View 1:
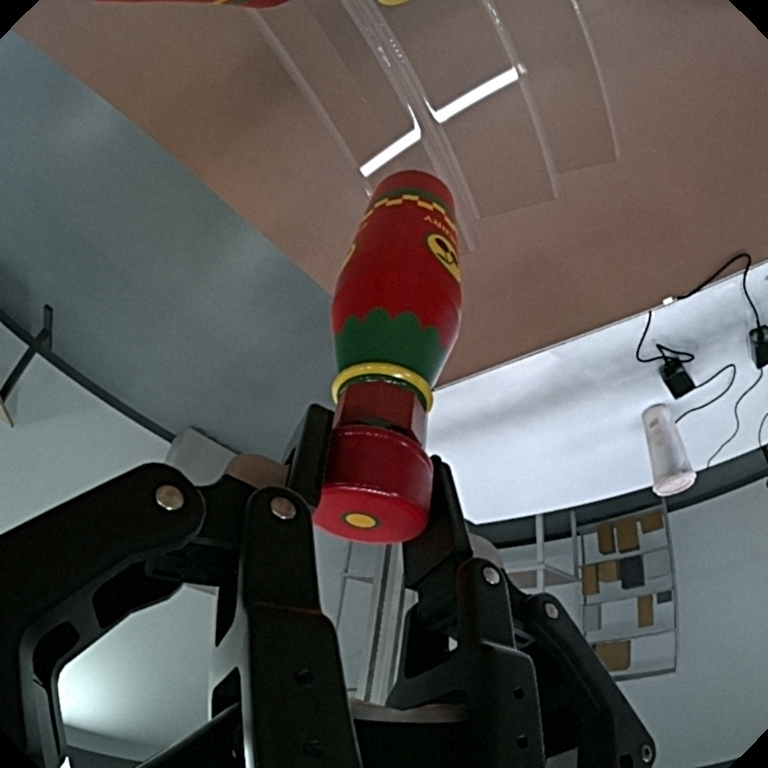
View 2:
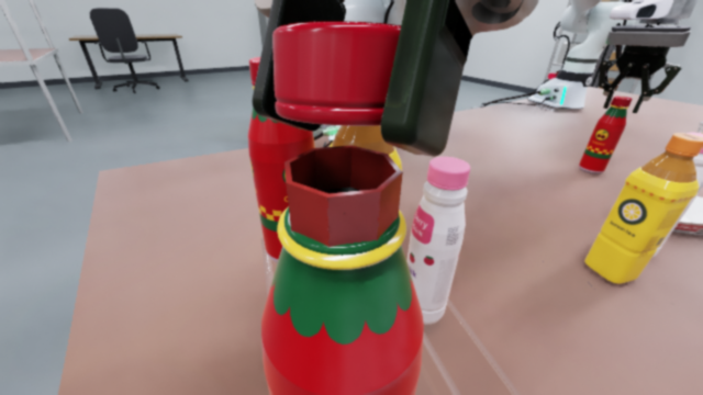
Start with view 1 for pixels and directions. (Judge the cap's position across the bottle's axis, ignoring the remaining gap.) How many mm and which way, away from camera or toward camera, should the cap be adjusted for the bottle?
7 mm away from the camera.
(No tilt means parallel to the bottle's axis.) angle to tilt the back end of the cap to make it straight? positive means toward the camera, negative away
-9°
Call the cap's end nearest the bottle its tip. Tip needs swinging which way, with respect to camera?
Toward the camera.
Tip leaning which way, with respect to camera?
Away from the camera.
